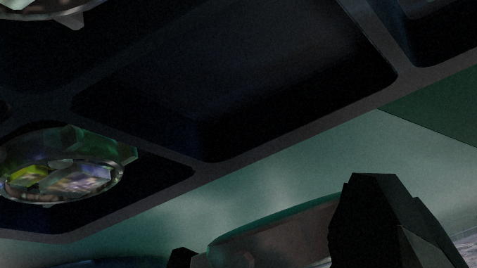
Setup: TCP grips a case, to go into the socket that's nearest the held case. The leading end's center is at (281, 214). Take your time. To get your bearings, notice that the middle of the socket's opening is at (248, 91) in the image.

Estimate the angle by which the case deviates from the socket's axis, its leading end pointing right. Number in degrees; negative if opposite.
-5.2
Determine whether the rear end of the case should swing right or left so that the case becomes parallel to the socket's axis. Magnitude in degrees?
5.2° left
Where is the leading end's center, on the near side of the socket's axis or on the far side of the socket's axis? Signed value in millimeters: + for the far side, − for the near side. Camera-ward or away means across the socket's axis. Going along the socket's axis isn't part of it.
-0.1
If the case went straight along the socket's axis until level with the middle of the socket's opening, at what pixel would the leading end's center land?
(247, 91)
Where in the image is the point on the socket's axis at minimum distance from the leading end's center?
(281, 215)
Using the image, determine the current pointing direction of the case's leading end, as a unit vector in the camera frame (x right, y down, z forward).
[-0.34, -0.94, 0.06]
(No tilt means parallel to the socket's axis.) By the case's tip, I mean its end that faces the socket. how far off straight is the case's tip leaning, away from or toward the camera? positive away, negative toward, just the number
-19.0°
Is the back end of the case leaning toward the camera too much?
No
